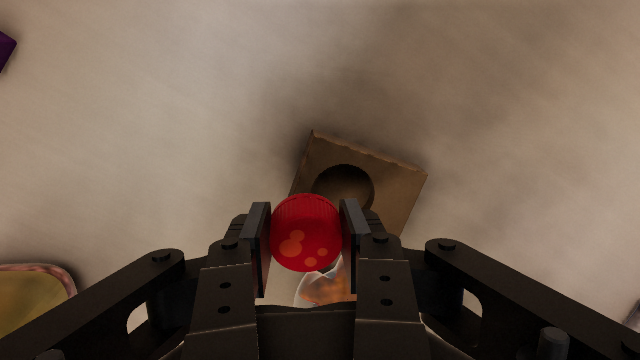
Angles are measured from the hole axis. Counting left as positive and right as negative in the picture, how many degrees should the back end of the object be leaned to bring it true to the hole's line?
-3°

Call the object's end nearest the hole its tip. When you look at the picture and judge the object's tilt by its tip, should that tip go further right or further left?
The tip should go further left.

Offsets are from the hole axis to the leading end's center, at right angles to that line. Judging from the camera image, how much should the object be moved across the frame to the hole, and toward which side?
19.5 mm toward the right

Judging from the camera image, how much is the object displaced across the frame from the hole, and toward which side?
19.5 mm toward the left

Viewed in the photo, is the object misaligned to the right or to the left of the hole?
Left

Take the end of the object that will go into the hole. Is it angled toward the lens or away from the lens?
Toward the lens

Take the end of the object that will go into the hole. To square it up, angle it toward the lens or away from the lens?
Away from the lens
